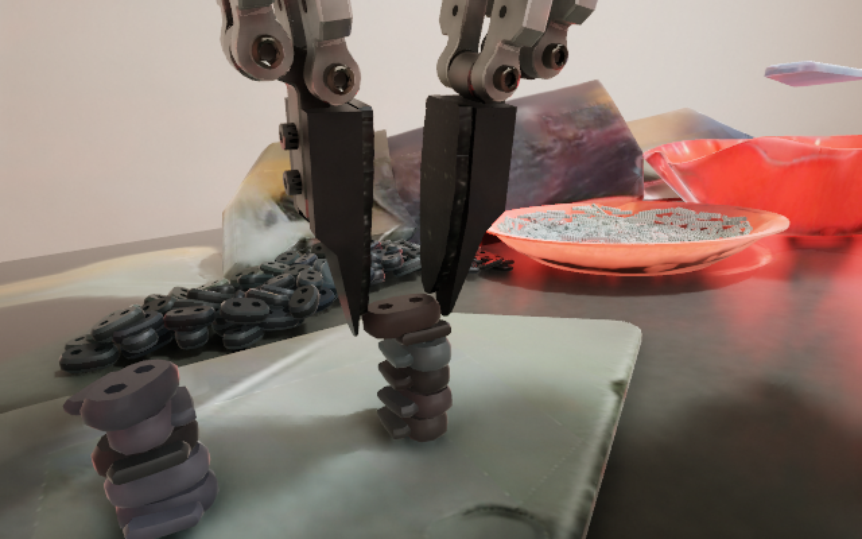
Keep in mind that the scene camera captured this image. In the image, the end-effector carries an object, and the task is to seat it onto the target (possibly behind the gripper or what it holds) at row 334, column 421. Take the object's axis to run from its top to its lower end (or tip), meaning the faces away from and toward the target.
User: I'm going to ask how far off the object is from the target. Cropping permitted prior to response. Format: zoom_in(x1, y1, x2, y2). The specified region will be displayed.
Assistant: zoom_in(300, 260, 470, 430)
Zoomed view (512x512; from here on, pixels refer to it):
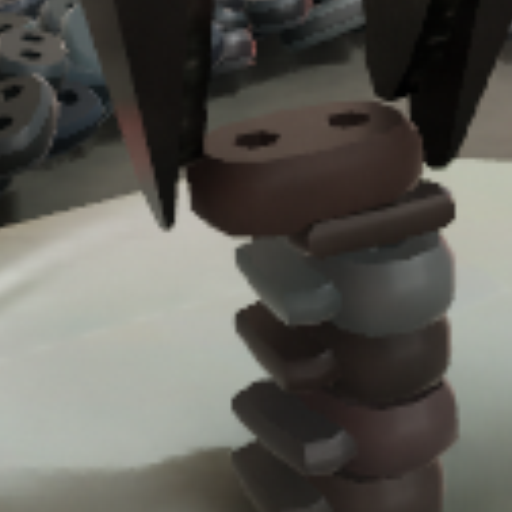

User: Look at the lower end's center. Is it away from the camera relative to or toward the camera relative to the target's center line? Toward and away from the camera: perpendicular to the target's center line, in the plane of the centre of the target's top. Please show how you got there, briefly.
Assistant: Lower end at (308, 202), target at (364, 224)
Gap along the axis ≈ 4.7 mm
Pushed straight on, it lands at (312, 249)
Its miss has a component of 21.1 px toward the camera
Scale that way ≈ 4.16 px/mm
Offset = 21.1 / 4.16 = 5.1 mm
=> Toward

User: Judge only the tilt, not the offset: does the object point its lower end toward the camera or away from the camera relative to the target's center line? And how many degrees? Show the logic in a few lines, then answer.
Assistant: Lower end at (308, 202)
10 mm back along its center line: (299, 100)
If it were straight, that would be at (300, 99)
The difference has a component of 0.5 px toward the camera
At about 3.38 px/mm, that's 0.5 / 3.38 = 0.1 mm
Its top leans asin(0.1 / 10) = 1° that way, so its lower end points away from the camera
=> Away, 1 degree

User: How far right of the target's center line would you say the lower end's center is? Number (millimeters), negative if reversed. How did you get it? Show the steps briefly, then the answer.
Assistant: Lower end at (308, 202), target at (364, 224)
Gap along the axis ≈ 4.7 mm
Pushed straight on, it lands at (312, 249)
Its miss has a component of 54.1 px left
Scale that way ≈ 10.54 px/mm
Offset = 54.1 / 10.54 = 5.1 mm
=> -5.1

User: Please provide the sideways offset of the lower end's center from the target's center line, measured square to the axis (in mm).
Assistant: 7.2 mm
